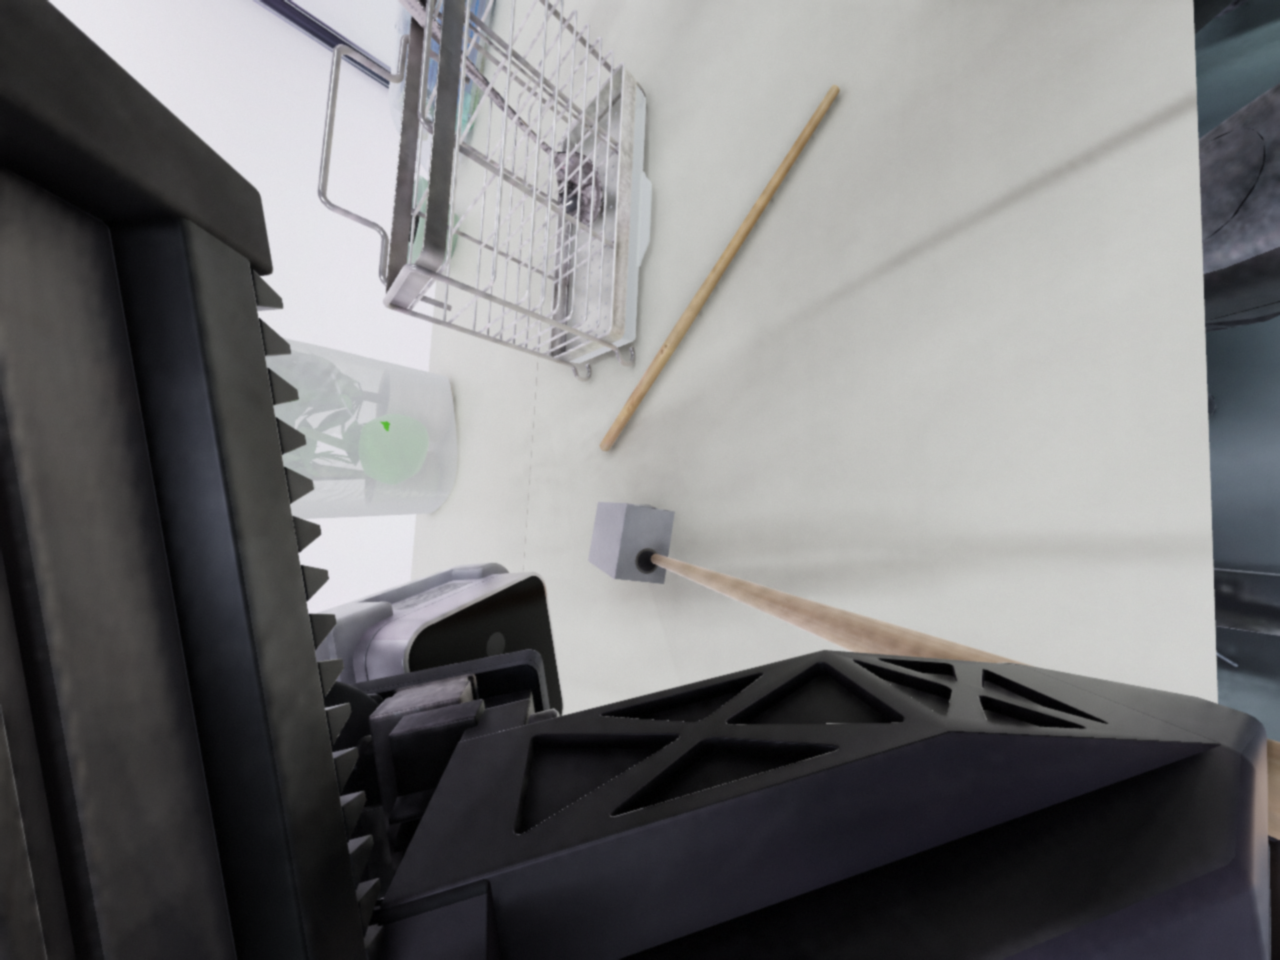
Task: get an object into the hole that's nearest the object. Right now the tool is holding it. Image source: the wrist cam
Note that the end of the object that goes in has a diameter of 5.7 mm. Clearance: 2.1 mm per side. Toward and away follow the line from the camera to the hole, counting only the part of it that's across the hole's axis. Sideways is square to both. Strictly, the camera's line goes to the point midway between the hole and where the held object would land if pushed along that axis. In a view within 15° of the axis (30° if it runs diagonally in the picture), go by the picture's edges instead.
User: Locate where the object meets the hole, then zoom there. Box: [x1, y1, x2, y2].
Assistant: [600, 510, 700, 610]
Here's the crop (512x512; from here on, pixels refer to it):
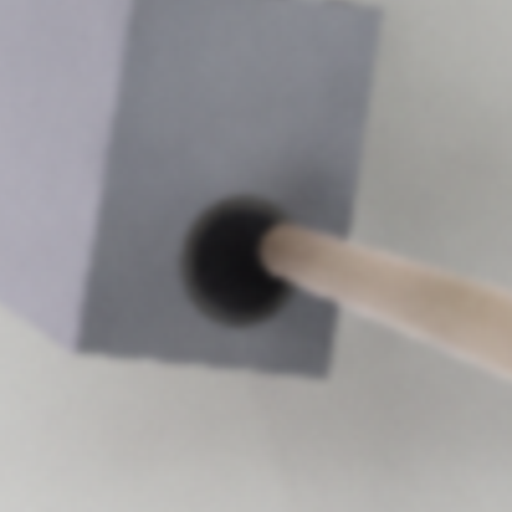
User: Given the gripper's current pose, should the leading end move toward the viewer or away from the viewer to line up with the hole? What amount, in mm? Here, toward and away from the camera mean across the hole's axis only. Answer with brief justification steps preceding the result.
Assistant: Leading end at (282, 249), hole at (242, 261)
Gap along the axis ≈ 3.5 mm
Pushed straight in, it lands at (268, 244)
Its miss has a component of 18.3 px away from the viewer
Scale that way ≈ 9.77 px/mm
Offset = 18.3 / 9.77 = 1.9 mm
So: 1.9 mm toward
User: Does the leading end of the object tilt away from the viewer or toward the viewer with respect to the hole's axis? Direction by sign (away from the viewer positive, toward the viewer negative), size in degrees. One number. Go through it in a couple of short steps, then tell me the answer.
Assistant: If it were straight, the object would be seen about 24° from end-on
It's seen about 23° from end-on
Its back end leans 24 - 23 = 1° toward the viewer, so its leading end points away from the viewer
So: +1
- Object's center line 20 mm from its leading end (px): (371, 282)
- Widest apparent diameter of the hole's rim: 107 px
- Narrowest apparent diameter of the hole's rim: 97 px
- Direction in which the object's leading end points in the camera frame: [-0.34, 0.05, 0.94]
